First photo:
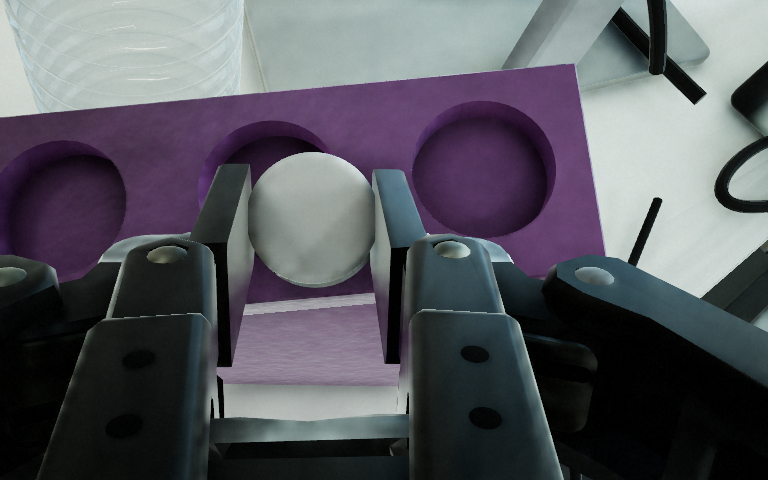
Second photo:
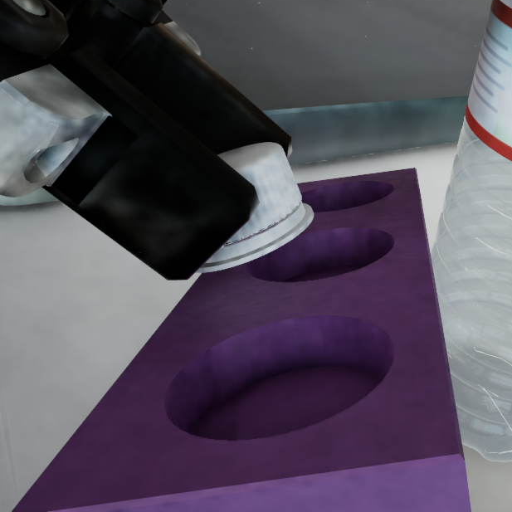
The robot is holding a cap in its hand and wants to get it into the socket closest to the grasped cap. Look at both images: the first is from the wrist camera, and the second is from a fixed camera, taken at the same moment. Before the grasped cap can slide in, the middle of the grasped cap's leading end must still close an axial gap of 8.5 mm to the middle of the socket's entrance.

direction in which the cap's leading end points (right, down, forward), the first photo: [-0.06, 0.05, 1.00]
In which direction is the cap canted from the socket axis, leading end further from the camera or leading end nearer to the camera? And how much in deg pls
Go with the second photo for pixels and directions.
2.3° further
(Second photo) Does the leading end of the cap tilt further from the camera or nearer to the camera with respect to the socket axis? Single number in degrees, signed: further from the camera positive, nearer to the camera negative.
2.3
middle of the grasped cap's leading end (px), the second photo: (250, 239)
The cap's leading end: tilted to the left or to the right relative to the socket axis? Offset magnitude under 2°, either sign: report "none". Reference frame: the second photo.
right
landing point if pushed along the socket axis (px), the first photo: (320, 232)
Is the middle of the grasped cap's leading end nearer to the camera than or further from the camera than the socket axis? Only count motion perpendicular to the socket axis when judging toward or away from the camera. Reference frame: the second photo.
nearer
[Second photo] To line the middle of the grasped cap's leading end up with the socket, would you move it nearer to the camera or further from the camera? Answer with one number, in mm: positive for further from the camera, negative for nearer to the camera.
8.4
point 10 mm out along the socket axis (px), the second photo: (313, 209)
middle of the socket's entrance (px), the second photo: (321, 251)
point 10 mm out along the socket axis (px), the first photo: (259, 174)
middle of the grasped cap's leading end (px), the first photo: (315, 223)
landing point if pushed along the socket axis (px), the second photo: (258, 278)
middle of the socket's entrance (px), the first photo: (268, 187)
